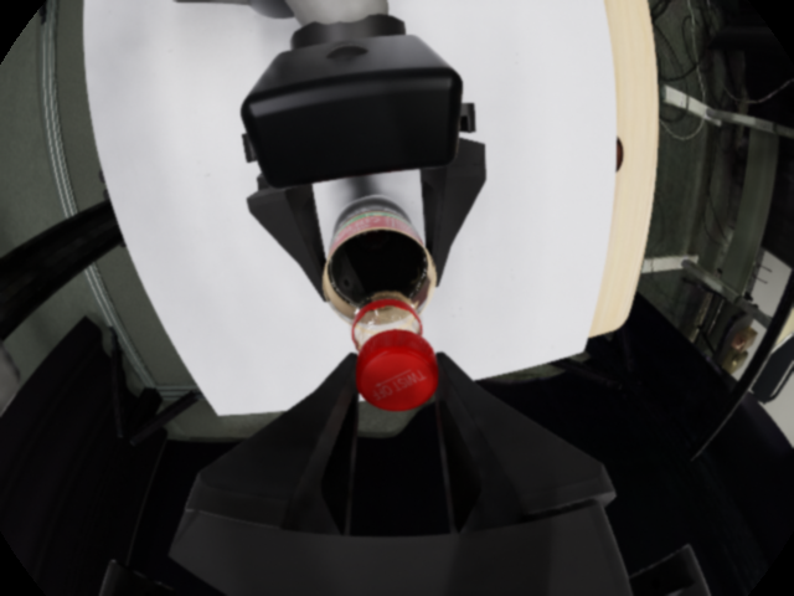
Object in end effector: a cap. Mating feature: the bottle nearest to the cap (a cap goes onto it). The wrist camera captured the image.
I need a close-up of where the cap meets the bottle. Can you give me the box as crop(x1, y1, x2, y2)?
crop(330, 290, 460, 420)
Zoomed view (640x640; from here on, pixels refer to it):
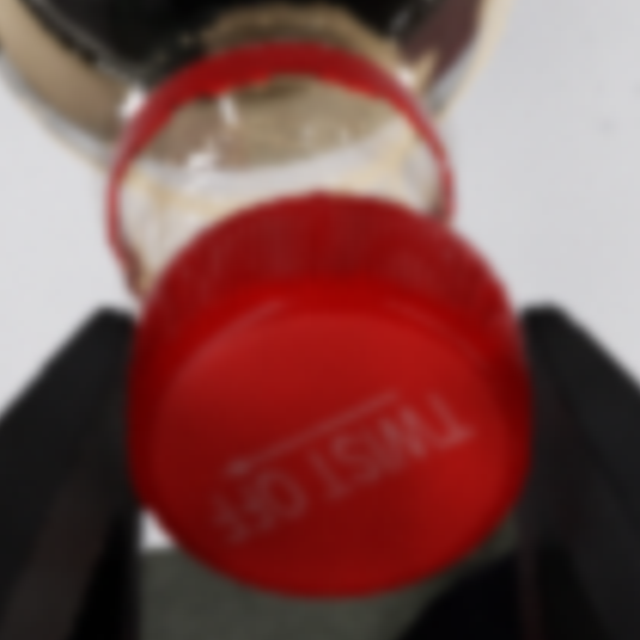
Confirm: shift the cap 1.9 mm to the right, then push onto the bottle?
No. That move goes the wrong way. Tilt the cap's back end 4.8° to the right and 6.9° away from the viewer, pivoting on its leading end. Move the cap 1.9 mm to the left. Then push it straight on.
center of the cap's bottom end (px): [327, 358]
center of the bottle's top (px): [294, 306]
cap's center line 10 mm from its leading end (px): [329, 439]
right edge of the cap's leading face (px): [520, 334]
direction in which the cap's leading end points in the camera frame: [-0.02, -0.40, 0.92]
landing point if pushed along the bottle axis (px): [318, 303]
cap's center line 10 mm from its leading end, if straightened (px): [343, 450]
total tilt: 8.5°
